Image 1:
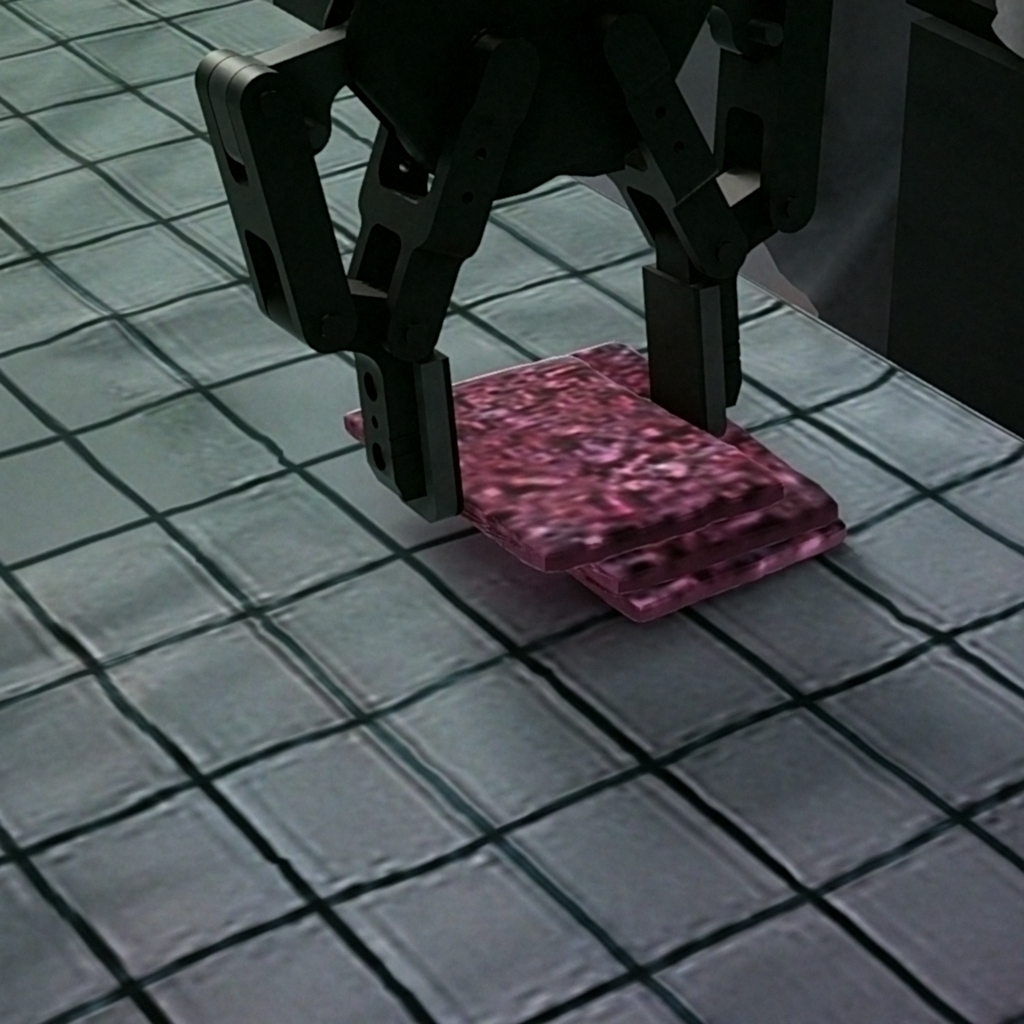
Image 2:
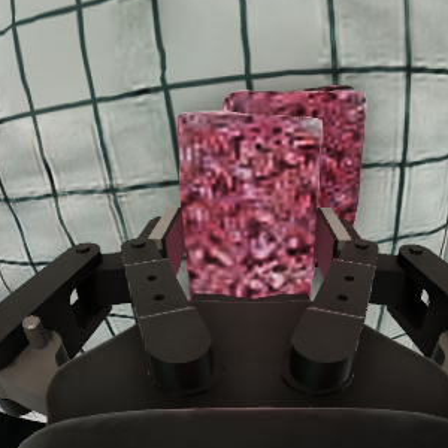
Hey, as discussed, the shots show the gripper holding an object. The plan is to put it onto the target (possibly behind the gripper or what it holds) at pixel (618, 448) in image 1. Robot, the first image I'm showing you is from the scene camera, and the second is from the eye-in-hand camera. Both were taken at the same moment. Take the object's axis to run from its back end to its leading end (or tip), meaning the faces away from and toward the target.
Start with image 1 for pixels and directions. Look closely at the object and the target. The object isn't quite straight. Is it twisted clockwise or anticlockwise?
clockwise

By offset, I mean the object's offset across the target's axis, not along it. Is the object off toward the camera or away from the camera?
toward the camera

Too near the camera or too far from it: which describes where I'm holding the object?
Too near the camera.

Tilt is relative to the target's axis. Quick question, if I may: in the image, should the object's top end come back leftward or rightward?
It should come back 4.4° rightward.

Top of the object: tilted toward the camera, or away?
Away

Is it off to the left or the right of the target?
left
